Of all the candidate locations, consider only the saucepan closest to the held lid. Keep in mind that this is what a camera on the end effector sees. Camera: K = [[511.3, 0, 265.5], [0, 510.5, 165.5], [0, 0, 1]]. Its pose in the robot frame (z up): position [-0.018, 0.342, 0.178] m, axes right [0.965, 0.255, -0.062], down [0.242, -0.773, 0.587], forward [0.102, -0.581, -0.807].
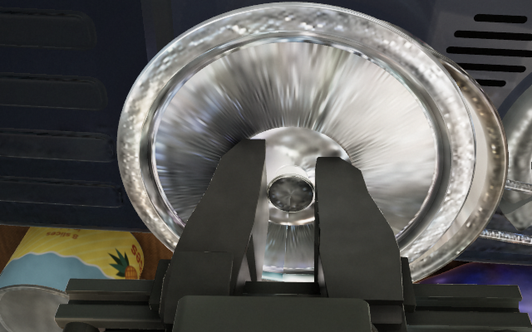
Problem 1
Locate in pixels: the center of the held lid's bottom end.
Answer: [292, 171]
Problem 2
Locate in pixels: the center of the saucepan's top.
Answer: [334, 191]
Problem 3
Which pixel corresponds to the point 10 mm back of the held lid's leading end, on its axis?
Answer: [290, 193]
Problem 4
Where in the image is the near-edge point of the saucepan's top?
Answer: [336, 31]
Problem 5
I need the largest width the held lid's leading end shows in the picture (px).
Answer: 301
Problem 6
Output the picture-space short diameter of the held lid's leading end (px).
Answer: 242
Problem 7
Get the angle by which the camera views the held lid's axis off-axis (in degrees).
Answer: 37
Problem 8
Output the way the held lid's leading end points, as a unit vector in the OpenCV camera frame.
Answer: [0.07, -0.59, 0.80]
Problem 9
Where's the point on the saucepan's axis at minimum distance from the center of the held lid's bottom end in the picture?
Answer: [335, 192]
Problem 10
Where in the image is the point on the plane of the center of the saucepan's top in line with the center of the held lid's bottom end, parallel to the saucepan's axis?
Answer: [292, 170]
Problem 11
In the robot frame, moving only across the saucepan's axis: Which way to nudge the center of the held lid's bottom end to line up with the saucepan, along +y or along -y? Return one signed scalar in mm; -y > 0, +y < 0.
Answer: 3.7
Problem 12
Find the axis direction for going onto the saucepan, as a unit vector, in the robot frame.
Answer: [0.00, 0.00, -1.00]
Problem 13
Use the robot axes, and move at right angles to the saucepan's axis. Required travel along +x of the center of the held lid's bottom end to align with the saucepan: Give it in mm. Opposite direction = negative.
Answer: 14.4
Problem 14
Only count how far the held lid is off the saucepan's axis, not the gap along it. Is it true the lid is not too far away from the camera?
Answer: Yes
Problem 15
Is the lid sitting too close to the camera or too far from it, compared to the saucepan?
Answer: Too close
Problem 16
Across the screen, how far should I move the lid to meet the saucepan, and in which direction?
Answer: 12.4 mm to the right
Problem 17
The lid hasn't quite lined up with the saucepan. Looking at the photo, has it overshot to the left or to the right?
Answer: It has overshot to the left.
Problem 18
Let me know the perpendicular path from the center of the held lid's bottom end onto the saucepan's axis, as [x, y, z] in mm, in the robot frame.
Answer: [14.4, -3.7, 0.0]
